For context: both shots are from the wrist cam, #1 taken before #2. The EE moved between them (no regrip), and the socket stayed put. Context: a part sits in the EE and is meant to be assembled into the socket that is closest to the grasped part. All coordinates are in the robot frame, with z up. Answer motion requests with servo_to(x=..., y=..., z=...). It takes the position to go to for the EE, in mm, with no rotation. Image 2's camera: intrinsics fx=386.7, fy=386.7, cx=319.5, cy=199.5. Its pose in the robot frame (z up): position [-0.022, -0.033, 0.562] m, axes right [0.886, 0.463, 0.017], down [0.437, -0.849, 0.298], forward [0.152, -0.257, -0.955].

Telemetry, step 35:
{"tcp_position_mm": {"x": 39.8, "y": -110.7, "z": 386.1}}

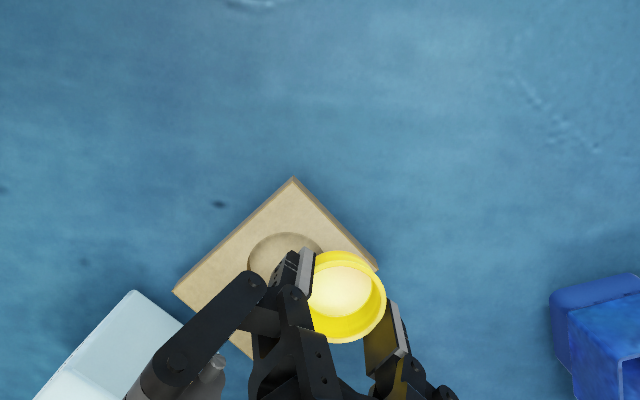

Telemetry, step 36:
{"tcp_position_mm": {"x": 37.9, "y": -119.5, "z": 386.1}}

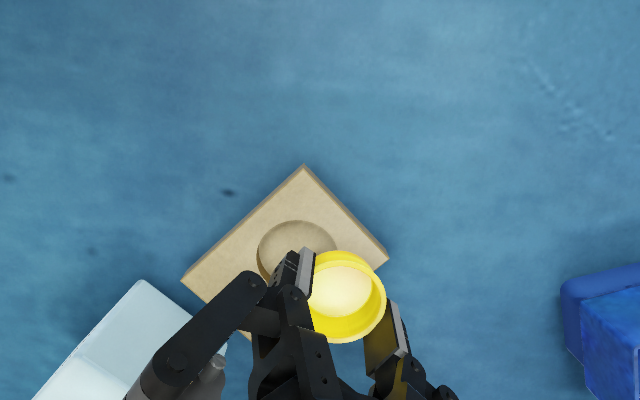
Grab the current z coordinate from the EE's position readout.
386.1 mm
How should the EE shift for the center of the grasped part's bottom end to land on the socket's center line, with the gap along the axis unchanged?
servo_to(x=14.3, y=-121.2, z=386.1)
